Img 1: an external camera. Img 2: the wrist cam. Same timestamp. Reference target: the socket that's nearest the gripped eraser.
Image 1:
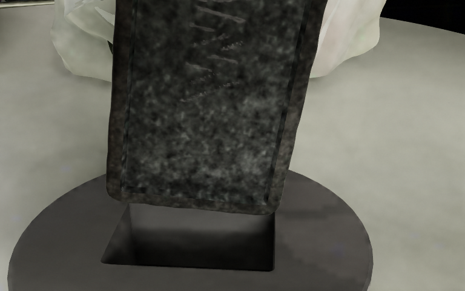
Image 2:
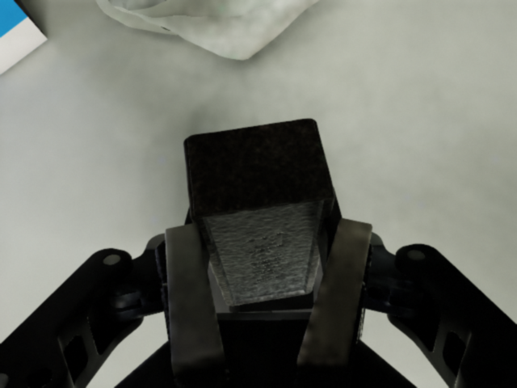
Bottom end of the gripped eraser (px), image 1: [193, 183]
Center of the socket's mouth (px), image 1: [194, 232]
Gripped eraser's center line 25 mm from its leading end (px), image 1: [203, 107]
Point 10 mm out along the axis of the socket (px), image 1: [193, 206]
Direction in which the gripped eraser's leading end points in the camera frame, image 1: [-0.15, 0.89, 0.43]
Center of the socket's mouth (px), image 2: [270, 282]
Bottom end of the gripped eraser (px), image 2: [265, 273]
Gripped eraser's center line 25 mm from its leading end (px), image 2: [264, 259]
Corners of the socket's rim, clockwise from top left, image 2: [230, 258], [311, 252], [314, 308], [228, 312]
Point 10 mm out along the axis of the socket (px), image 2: [267, 277]
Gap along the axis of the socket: 18.5 mm
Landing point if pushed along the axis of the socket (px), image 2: [271, 282]
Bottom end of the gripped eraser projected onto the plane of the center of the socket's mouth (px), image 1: [195, 232]
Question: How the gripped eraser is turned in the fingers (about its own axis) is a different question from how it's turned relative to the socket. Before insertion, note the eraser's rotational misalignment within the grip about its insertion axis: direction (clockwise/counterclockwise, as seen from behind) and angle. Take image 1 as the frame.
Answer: Counterclockwise, 8°
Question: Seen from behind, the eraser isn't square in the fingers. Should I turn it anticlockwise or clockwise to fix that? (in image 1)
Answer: clockwise
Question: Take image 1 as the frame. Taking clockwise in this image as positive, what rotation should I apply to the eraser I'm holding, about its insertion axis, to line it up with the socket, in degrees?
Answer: +8°
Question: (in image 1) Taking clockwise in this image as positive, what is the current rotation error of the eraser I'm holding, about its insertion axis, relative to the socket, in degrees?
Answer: -8°
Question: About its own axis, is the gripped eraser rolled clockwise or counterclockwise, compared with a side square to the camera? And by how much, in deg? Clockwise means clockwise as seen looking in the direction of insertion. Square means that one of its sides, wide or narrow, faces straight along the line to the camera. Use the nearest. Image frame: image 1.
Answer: 4° counterclockwise
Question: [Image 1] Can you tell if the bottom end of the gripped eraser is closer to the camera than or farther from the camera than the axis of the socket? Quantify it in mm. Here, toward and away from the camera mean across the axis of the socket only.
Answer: 0.1 mm closer
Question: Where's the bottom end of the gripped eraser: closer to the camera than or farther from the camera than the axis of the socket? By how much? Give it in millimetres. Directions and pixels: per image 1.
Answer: 0.1 mm closer
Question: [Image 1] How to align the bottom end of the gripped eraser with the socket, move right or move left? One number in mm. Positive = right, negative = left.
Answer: -0.4
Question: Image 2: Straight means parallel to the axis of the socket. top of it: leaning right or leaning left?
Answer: right
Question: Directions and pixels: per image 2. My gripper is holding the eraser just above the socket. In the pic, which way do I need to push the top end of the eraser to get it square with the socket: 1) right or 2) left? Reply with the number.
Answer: 2
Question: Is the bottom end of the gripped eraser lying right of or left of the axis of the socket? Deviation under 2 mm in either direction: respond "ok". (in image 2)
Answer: ok
